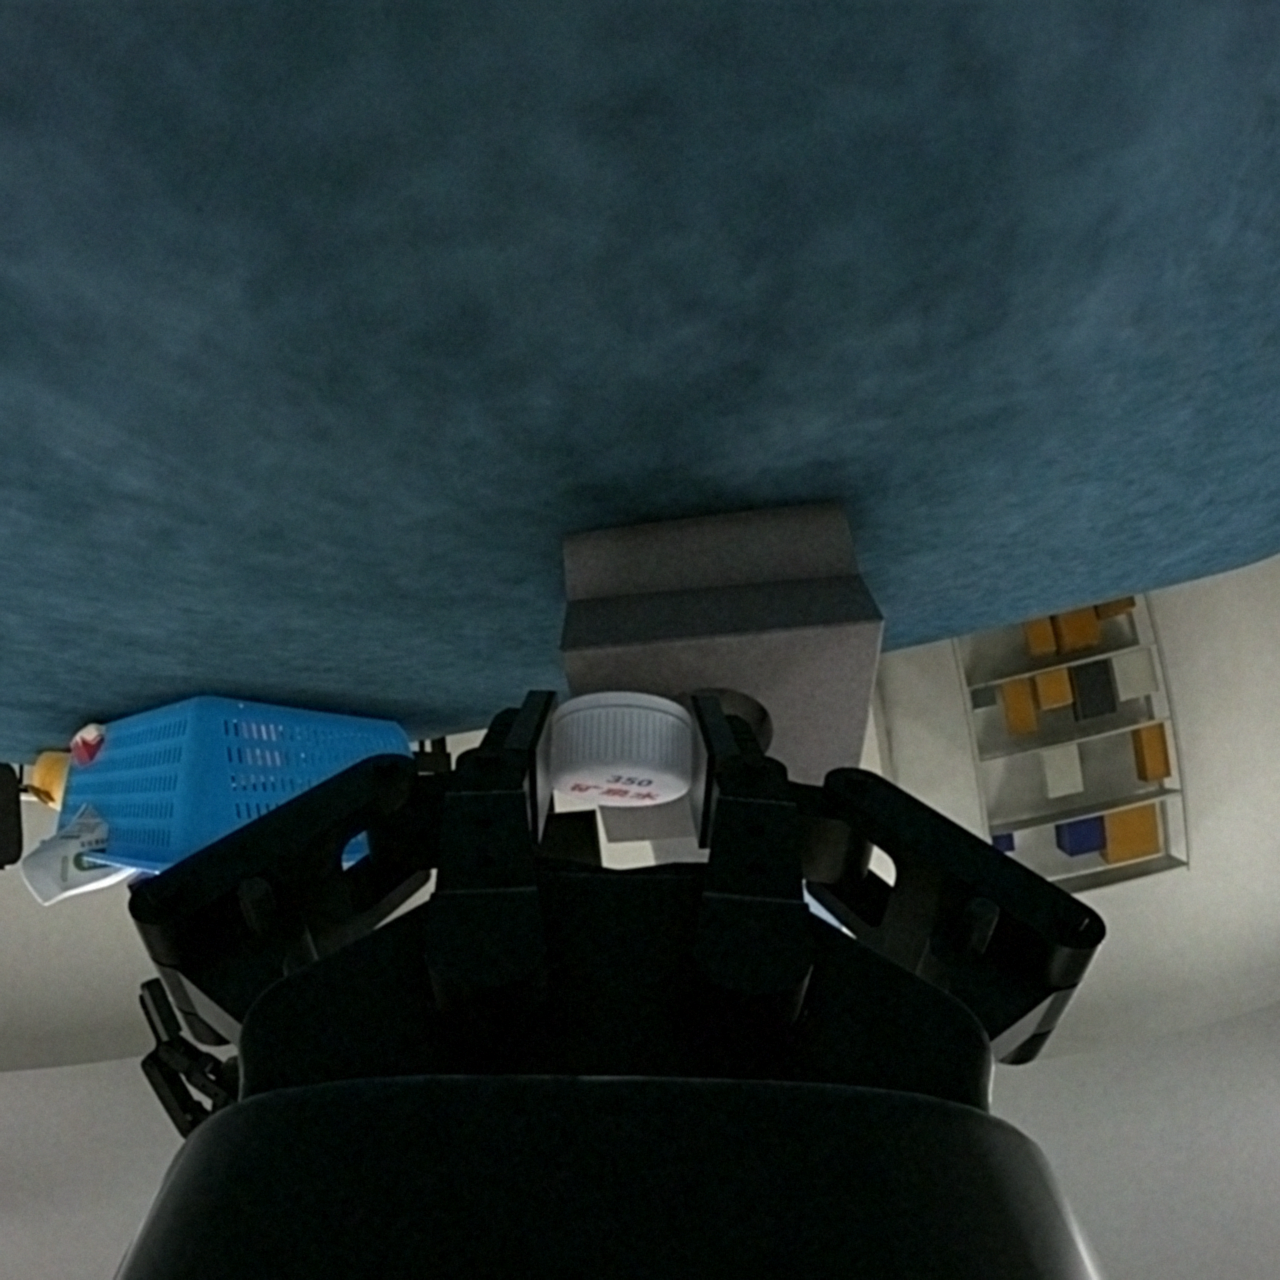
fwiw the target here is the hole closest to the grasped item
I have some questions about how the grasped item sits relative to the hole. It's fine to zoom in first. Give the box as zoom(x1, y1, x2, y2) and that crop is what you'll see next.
zoom(280, 310, 880, 910)
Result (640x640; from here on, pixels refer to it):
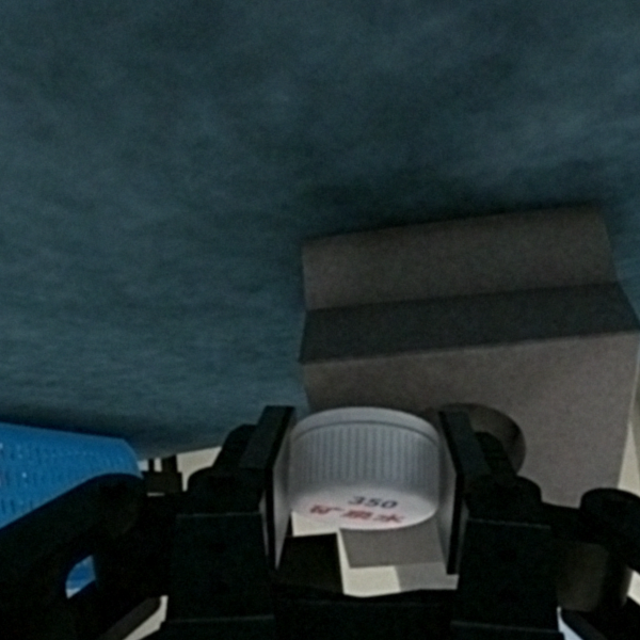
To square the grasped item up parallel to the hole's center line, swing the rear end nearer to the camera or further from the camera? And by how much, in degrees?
Nearer, 22.7°
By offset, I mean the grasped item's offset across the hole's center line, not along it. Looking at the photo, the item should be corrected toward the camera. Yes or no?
No
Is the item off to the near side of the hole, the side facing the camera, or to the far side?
near
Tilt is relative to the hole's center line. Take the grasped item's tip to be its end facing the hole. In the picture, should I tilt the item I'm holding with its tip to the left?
Yes
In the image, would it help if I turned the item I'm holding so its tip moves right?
No
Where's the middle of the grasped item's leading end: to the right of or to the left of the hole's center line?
Left
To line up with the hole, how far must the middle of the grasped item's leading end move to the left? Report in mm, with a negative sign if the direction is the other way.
-21.5
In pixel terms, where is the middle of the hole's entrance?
(454, 457)
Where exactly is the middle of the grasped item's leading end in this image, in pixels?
(364, 438)
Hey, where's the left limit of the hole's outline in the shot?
(382, 461)
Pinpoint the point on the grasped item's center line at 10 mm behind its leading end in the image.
(363, 480)
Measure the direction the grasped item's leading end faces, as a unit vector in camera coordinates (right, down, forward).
[0.01, -0.86, 0.51]
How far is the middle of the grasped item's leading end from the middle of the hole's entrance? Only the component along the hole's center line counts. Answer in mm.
15.8 mm
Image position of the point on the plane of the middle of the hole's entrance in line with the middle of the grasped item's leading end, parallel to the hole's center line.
(365, 393)
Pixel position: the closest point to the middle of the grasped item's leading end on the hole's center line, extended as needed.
(459, 502)
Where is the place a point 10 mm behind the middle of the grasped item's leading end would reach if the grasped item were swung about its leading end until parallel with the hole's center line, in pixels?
(364, 471)
